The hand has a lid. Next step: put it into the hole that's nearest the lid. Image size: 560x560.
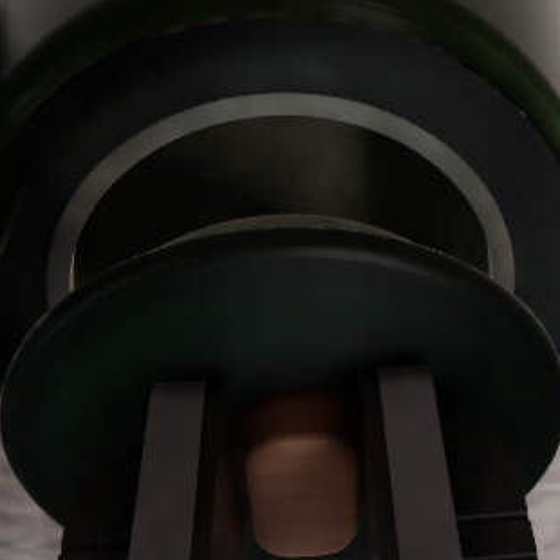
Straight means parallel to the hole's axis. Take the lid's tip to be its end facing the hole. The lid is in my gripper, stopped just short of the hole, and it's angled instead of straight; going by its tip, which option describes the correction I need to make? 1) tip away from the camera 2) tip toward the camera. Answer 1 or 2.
1
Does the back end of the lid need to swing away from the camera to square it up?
No
